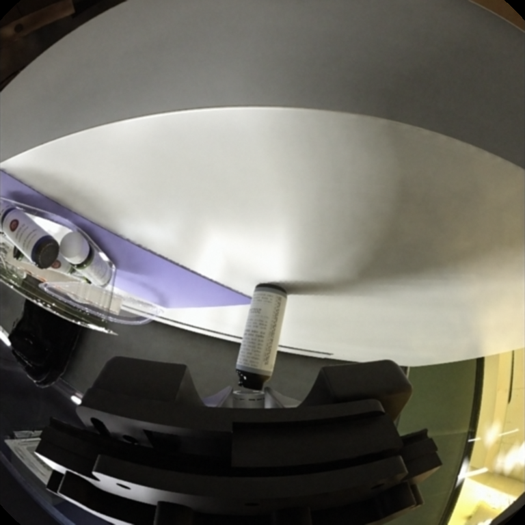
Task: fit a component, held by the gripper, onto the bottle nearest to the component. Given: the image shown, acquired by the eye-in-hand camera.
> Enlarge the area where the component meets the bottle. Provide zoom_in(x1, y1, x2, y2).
zoom_in(190, 360, 290, 460)
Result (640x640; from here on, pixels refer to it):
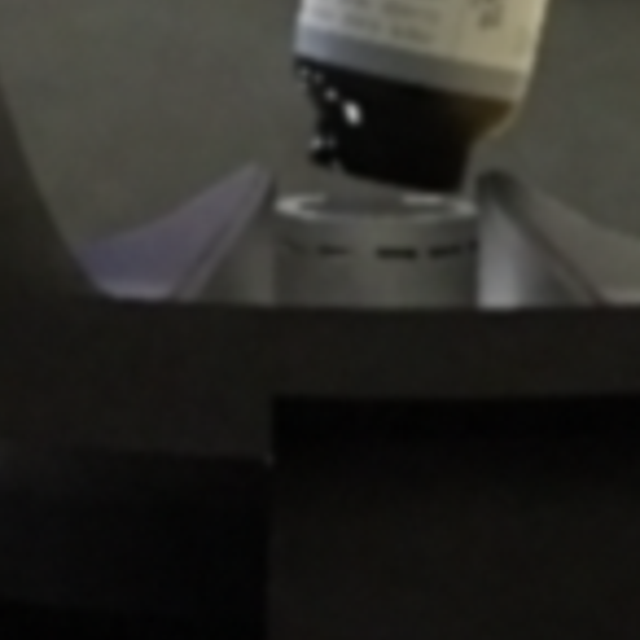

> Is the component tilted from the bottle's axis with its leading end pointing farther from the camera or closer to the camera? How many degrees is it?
0 deg

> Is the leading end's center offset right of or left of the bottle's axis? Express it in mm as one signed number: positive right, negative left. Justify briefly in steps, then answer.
Leading end at (376, 207), bottle at (385, 175)
Gap along the axis ≈ 3.5 mm
Pushed straight on, it lands at (384, 175)
Its miss has a component of 1.1 px left
Scale that way ≈ 9.88 px/mm
Offset = 1.1 / 9.88 = 0.1 mm
Final answer: -0.1

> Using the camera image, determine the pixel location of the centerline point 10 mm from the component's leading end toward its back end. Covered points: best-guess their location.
(375, 300)

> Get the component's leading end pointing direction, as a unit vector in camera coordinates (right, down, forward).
[0.01, -0.92, 0.39]

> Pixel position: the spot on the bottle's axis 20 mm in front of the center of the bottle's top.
(343, 356)

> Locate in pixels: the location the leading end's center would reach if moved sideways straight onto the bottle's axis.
(377, 208)
